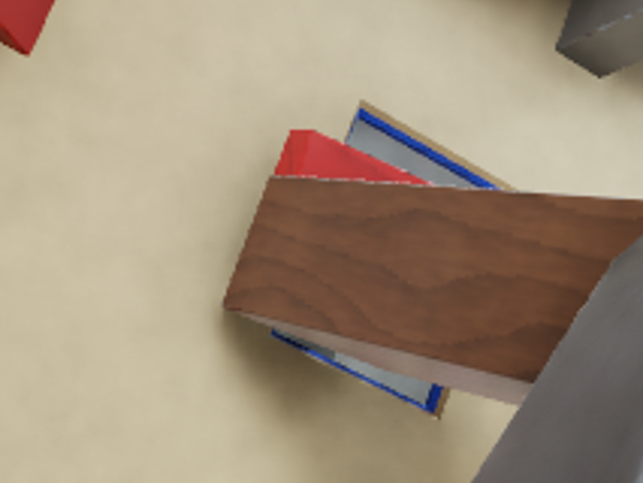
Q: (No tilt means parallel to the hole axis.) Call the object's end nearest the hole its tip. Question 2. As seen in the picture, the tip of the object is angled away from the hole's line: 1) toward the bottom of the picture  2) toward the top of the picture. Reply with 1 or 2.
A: 2

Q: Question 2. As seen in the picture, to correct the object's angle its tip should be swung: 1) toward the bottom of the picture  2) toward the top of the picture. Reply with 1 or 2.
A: 1

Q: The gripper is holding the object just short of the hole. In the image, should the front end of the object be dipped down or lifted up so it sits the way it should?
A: down

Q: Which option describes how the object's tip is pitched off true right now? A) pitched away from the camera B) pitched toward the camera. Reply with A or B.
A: A

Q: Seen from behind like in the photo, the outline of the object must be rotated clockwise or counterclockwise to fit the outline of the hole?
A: clockwise

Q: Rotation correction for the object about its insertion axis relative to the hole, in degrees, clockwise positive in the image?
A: +5.4

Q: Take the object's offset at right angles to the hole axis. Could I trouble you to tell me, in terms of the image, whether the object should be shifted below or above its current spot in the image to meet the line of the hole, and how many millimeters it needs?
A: Below, 4 mm

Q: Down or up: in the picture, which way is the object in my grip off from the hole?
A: up

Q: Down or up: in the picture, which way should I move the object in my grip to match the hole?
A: down

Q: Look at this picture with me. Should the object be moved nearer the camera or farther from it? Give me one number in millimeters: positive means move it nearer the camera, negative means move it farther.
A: -12 mm

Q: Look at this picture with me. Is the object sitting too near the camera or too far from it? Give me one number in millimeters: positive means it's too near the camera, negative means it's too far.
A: +12 mm
